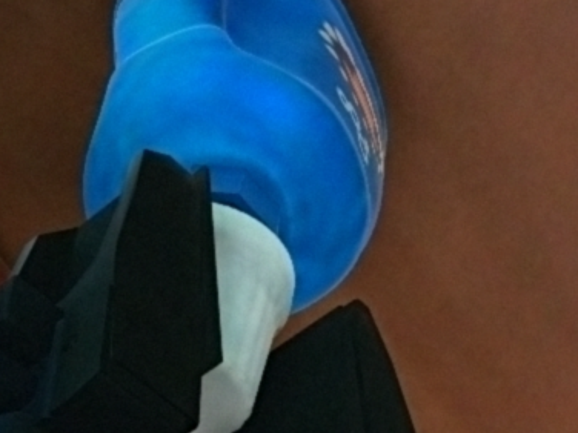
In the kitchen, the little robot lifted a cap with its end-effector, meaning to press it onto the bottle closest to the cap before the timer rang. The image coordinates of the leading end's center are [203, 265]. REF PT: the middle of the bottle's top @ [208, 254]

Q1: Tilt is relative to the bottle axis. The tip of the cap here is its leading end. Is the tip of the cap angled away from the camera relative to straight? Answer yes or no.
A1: no
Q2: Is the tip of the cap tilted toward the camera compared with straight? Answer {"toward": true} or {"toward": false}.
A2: {"toward": true}
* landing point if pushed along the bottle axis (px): [208, 251]
